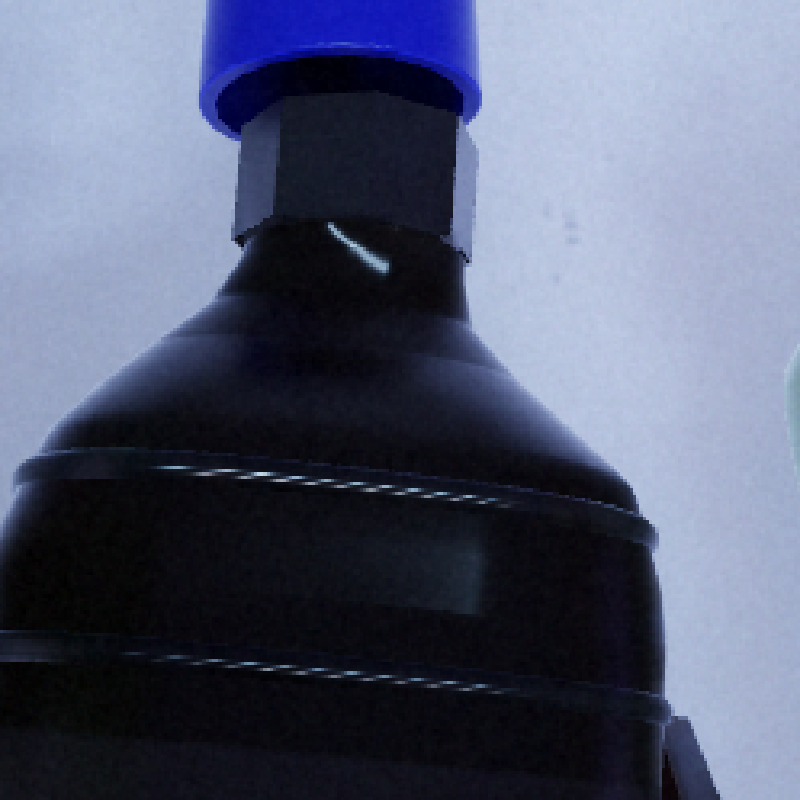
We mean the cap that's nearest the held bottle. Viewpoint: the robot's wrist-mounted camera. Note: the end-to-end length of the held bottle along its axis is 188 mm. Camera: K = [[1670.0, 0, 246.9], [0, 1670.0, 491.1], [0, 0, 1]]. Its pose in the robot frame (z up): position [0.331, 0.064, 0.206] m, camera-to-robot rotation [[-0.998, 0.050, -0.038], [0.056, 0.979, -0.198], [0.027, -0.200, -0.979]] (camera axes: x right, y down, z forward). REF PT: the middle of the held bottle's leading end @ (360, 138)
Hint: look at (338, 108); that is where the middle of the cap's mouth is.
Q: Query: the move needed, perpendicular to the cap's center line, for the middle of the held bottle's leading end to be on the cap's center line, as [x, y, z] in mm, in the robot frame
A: [2.4, -0.2, -0.5]
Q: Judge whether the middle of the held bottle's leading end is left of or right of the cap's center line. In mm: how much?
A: right, 2.5 mm
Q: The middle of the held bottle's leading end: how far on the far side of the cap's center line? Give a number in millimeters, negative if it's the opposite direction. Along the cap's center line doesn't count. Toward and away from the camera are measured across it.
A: -0.2
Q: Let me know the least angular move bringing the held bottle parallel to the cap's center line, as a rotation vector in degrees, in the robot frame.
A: [0, 0, 4]
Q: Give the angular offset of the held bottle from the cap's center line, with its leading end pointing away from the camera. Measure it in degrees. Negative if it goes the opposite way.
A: 0
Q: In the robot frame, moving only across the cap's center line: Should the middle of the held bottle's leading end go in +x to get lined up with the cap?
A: yes
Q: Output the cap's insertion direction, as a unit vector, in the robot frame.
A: [-0.07, -1.00, 0.03]
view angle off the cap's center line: 67 deg
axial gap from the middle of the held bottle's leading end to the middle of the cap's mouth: 3.8 mm
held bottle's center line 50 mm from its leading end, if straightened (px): (359, 571)
